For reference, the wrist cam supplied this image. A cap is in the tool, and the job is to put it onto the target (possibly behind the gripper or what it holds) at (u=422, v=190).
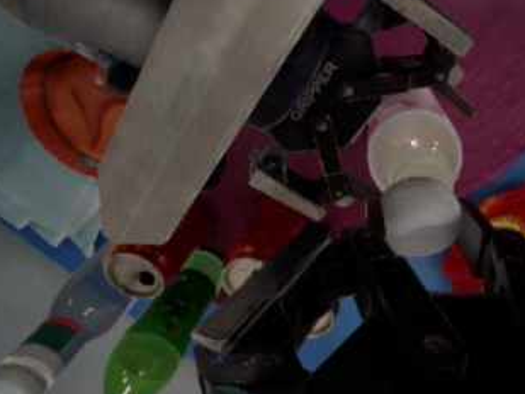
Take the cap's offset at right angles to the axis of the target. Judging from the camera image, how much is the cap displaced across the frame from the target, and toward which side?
6 mm toward the left
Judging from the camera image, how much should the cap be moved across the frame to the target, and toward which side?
6 mm toward the right
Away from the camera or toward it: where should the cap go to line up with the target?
Away from it
